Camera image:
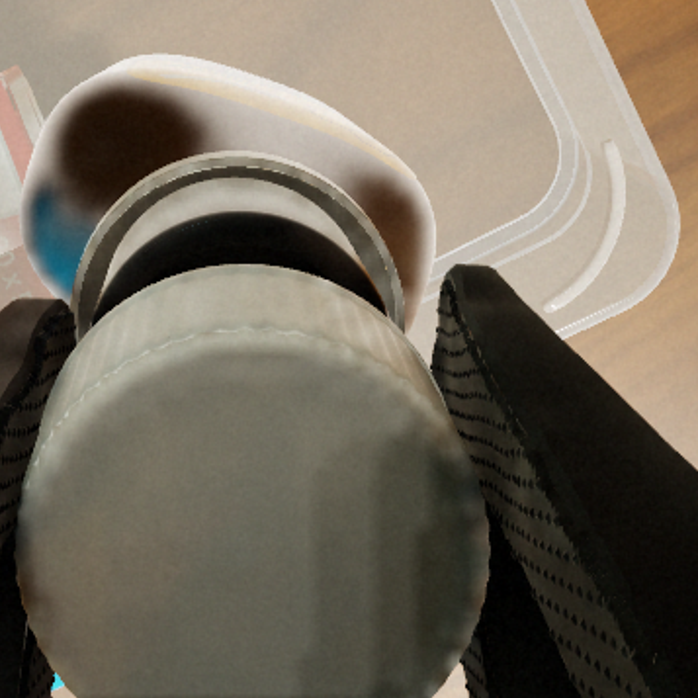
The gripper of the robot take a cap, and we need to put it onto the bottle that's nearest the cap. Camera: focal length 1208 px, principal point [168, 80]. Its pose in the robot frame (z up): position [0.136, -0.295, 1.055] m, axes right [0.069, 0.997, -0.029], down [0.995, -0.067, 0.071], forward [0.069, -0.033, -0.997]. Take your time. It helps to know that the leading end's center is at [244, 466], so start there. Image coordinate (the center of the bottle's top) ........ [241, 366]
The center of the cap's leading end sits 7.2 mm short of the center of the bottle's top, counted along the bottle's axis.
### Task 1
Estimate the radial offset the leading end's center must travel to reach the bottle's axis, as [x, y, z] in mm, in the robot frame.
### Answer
[-5.2, 0.3, 0.0]

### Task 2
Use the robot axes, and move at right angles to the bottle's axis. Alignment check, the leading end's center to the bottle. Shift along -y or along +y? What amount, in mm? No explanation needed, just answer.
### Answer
+y, 0.3 mm

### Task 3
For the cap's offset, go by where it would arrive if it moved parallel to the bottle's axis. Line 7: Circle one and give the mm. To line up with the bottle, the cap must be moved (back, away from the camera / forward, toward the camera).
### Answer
Forward, toward the camera, 5.2 mm

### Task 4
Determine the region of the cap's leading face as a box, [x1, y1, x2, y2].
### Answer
[37, 263, 453, 660]

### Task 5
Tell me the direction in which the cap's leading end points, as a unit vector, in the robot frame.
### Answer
[-0.04, 0.01, -1.00]

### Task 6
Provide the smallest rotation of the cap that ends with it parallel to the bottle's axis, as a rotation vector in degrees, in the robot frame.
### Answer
[0, -3, 0]

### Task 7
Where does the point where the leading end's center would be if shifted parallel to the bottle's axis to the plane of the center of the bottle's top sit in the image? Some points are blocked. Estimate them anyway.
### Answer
[241, 430]

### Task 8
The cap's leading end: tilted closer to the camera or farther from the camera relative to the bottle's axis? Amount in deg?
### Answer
closer, 3°

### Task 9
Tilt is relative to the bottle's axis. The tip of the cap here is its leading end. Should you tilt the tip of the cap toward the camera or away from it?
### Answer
away
